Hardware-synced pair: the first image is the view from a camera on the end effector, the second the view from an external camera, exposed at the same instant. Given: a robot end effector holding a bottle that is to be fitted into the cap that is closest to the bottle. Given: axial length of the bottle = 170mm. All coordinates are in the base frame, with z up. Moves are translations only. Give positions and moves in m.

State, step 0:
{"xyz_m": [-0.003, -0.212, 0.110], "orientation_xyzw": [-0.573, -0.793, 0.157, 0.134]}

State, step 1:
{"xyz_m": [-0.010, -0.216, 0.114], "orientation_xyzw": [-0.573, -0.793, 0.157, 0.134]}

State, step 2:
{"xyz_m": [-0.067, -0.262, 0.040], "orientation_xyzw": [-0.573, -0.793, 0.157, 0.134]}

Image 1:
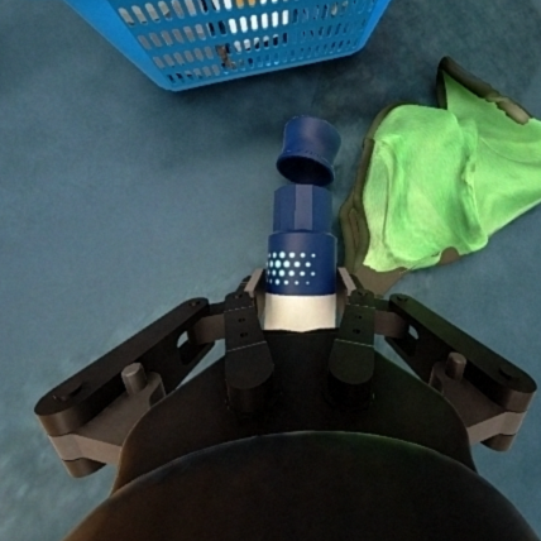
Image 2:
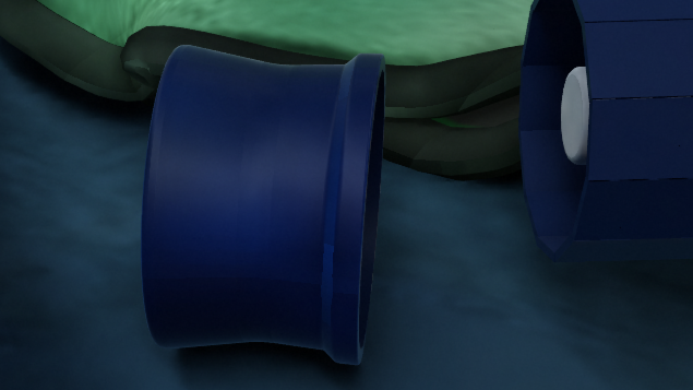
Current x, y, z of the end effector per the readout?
[-0.067, -0.262, 0.040]

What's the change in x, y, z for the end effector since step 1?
[-0.057, -0.046, -0.074]
